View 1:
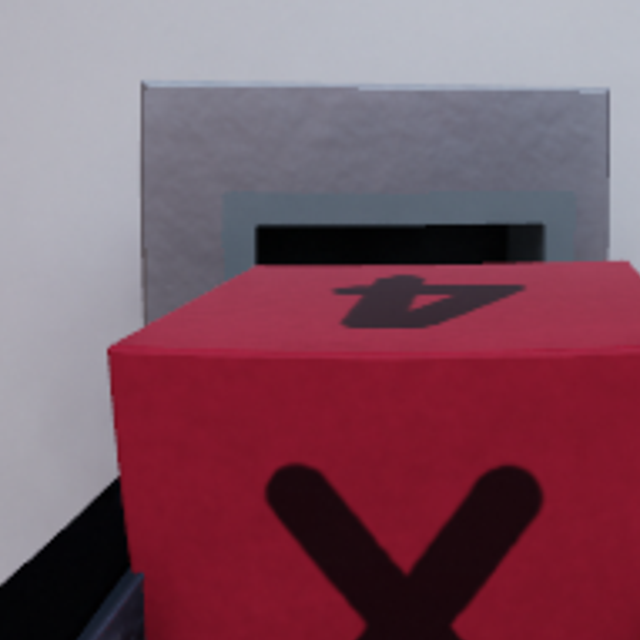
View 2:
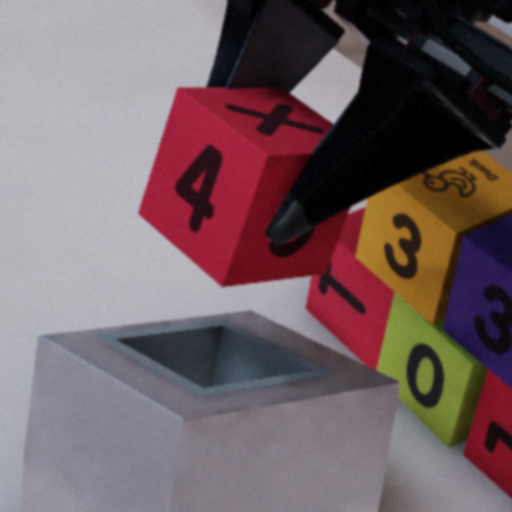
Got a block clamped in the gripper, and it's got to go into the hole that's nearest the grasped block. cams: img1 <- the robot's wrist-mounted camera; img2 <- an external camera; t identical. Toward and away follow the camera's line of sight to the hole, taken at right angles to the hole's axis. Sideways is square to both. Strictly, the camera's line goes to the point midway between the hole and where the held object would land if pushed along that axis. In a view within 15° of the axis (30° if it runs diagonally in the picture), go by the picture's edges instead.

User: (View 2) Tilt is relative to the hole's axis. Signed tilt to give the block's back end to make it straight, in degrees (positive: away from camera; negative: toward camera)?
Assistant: +11°
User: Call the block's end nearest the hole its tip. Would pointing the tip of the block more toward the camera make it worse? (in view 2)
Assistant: No
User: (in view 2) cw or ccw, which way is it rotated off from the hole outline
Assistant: ccw
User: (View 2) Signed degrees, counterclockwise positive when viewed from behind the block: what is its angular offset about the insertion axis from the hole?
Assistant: +2
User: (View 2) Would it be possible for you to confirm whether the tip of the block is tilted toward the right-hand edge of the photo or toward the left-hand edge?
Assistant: It is tilted toward the left-hand edge.
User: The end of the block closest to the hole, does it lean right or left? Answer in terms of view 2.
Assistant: It leans left.
